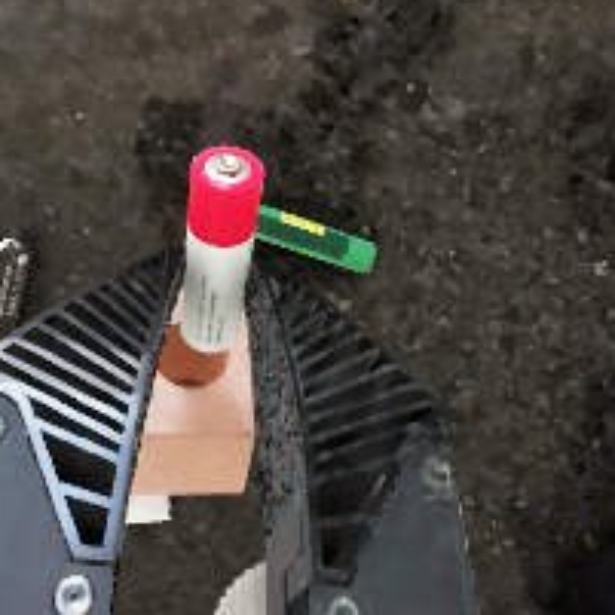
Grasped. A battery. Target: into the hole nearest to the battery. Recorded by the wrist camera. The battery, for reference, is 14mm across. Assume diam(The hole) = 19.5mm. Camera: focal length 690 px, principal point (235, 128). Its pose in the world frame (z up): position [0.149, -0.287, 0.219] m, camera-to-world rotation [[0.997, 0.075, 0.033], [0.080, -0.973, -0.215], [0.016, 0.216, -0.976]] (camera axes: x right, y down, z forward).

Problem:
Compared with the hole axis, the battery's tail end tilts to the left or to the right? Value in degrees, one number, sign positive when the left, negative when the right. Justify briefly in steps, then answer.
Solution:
Leading end at (210, 328)
50 mm back along its center line: (228, 164)
If it were straight, that would be at (224, 175)
The difference has a component of 3.2 px to the right
At about 5.27 px/mm, that's 3.2 / 5.27 = 0.6 mm
Its tail end leans asin(0.6 / 50) = 1° that way, so its leading end points to the left
So: -1
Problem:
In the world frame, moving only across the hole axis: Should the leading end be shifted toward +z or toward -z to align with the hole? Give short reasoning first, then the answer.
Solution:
Move to the right ≈ -4.1 mm, along [1.00, 0.00, 0.01]
Move further from the camera ≈ 5.2 mm, along [0.01, 0.47, -0.88]
z: -4.1 × 0.01 + 5.2 × -0.88 = -4.6 mm
So: -z
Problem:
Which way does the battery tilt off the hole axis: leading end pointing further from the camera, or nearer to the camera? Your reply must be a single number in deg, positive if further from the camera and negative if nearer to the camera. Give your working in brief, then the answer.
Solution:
If it were straight, the battery would be seen about 33° from end-on
It's seen about 37° from end-on
Its tail end leans 37 - 33 = 4° further from the camera, so its leading end points nearer to the camera
So: -4
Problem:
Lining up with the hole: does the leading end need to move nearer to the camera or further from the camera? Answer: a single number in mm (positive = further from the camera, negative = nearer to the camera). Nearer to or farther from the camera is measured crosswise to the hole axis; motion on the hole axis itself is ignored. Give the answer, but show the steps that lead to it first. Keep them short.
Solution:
Leading end at (210, 328), hole at (191, 352)
Gap along the axis ≈ 19.4 mm
Pushed straight in, it lands at (205, 372)
Its miss has a component of 18.4 px nearer to the camera
Scale that way ≈ 3.55 px/mm
Offset = 18.4 / 3.55 = 5.2 mm
So: +5.2
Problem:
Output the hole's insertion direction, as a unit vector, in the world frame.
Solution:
[0.00, -0.88, -0.47]
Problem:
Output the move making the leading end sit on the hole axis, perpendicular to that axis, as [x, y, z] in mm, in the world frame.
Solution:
[-4.0, 2.4, -4.6]
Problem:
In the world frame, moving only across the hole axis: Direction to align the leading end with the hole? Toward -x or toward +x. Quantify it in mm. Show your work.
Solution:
Move to the right ≈ -4.1 mm, along [1.00, 0.00, 0.01]
Move further from the camera ≈ 5.2 mm, along [0.01, 0.47, -0.88]
x: -4.1 × 1.0 + 5.2 × 0.01 = -4.0 mm
So: -x, 4.0 mm
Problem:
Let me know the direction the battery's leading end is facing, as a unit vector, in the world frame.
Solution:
[-0.01, -0.91, -0.41]
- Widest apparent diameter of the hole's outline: 76 px
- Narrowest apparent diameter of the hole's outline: 68 px
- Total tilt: 4°
